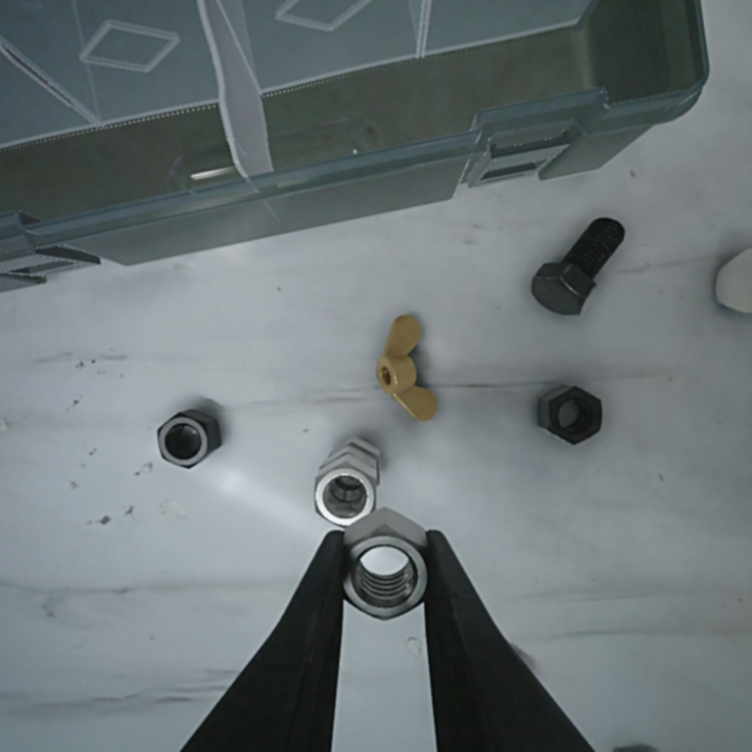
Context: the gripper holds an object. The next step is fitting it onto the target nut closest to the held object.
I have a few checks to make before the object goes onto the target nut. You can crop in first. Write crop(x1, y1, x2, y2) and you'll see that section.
crop(290, 400, 500, 610)
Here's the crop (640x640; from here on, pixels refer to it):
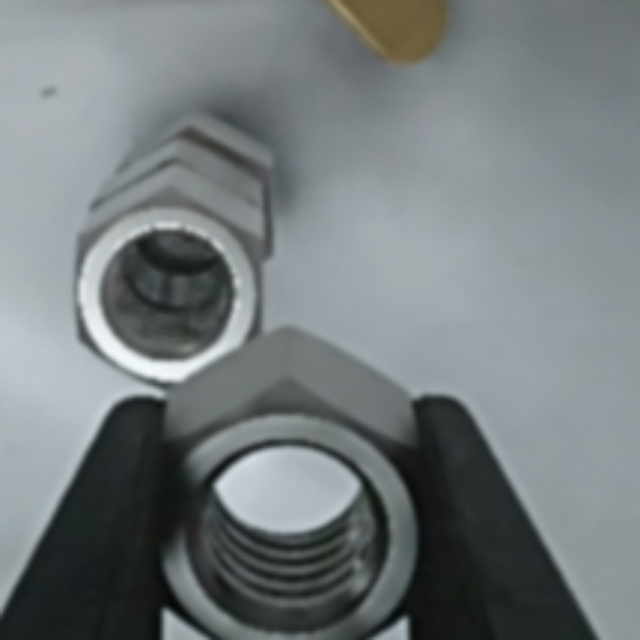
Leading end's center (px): (288, 452)

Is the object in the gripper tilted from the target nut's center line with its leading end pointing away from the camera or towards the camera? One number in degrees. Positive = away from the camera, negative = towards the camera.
-2
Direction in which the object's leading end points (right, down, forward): [0.03, -0.10, 1.00]
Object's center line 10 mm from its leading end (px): (287, 522)
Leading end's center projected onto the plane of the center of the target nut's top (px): (287, 313)
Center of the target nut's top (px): (166, 294)
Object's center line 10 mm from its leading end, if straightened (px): (288, 518)
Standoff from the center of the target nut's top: 31 mm
